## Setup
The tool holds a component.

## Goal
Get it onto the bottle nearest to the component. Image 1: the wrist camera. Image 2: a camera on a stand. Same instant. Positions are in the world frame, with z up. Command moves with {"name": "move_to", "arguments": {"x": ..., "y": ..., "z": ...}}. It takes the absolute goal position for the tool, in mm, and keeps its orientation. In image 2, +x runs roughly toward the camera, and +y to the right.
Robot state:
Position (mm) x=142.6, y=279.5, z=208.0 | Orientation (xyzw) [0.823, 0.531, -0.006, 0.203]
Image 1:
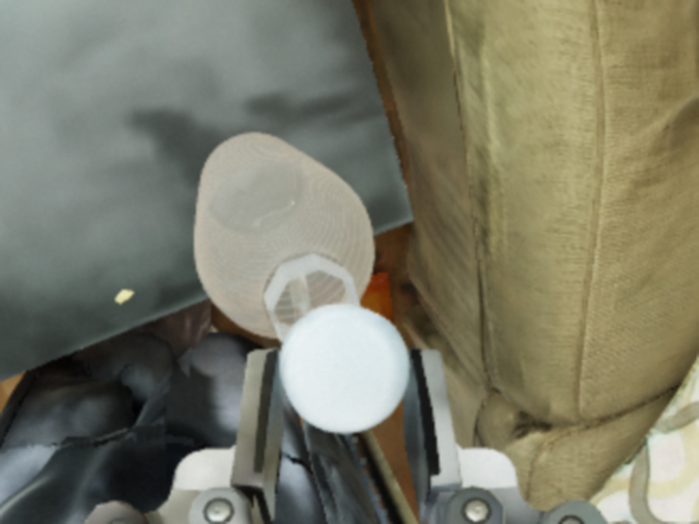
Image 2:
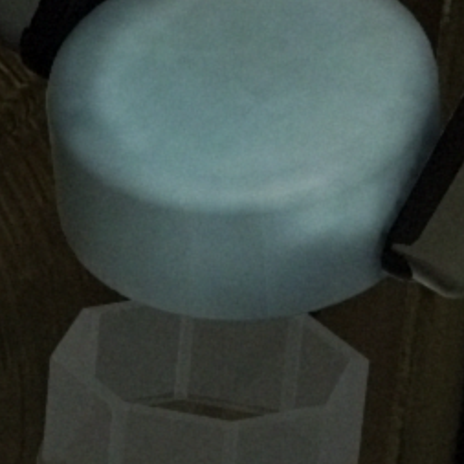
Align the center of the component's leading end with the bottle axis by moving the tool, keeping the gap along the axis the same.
{"name": "move_to", "arguments": {"x": 154.3, "y": 278.0, "z": 208.0}}

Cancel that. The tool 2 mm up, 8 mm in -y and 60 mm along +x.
{"name": "move_to", "arguments": {"x": 202.6, "y": 271.5, "z": 210.0}}
